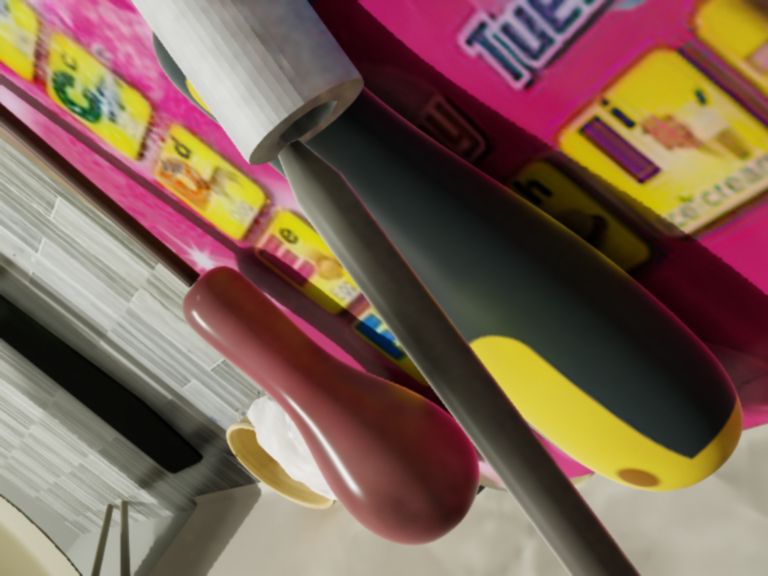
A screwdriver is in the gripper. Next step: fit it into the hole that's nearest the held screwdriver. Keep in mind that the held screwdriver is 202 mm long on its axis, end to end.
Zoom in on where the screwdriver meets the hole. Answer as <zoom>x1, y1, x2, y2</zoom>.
<zoom>210, 100, 440, 330</zoom>
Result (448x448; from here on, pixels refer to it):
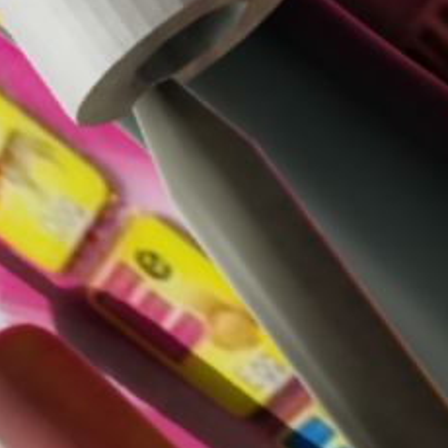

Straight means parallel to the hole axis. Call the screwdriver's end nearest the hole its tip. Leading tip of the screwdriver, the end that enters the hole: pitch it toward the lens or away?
Toward the lens

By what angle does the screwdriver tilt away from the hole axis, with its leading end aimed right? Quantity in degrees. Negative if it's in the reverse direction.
-0.9

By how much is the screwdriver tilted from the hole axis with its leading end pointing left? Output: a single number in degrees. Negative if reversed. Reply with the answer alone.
0.9

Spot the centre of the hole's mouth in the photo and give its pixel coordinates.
(189, 45)

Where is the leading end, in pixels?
(154, 93)

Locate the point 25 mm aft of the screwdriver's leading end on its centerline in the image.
(399, 425)

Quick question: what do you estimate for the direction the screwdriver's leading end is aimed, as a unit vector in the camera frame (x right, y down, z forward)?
[-0.59, -0.80, 0.07]

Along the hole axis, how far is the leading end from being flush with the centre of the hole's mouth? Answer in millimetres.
1.0 mm

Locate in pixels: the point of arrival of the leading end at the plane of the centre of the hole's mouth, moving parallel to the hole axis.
(144, 79)

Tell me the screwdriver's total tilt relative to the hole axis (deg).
3.1 degrees
